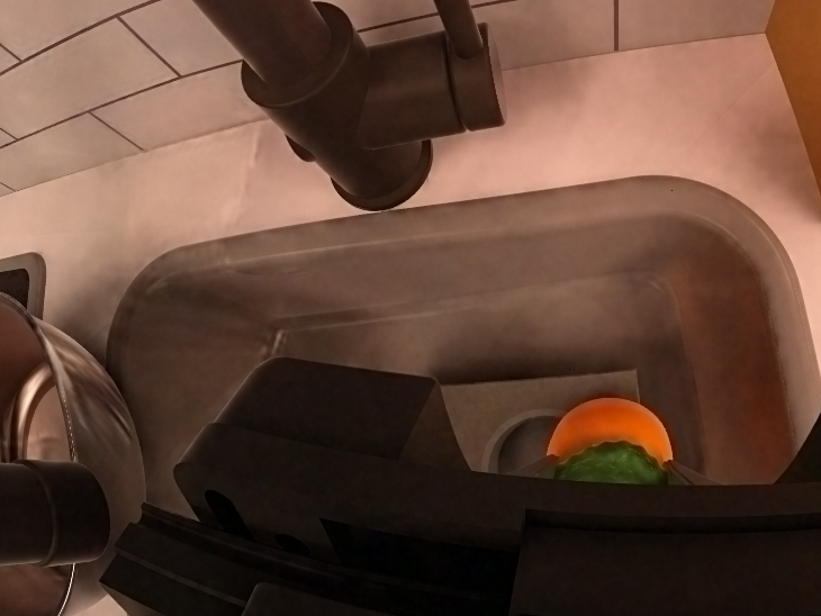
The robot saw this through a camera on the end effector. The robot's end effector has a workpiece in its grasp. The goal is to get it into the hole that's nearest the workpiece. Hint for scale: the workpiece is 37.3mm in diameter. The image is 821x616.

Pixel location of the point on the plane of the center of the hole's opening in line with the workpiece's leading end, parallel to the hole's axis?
(610,451)
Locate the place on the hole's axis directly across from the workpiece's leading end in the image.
(543,474)
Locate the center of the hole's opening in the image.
(545,472)
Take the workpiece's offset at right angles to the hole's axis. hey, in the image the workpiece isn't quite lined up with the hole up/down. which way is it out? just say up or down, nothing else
up
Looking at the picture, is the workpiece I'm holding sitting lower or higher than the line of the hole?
higher
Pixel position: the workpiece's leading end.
(610,452)
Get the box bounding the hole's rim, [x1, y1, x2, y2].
[488, 415, 604, 528]
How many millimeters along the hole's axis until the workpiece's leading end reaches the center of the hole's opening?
Can't tell exactly when looking along the axis: about 0 to 17 mm. A look from the side would help.
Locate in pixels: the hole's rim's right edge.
(605,472)
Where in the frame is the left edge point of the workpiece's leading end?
(550,452)
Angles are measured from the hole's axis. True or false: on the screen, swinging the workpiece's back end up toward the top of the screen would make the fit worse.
False
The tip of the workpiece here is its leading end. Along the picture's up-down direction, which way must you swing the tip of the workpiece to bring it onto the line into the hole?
Downward
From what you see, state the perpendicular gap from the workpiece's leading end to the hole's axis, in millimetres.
22.0 mm
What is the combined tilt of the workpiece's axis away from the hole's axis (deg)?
15°
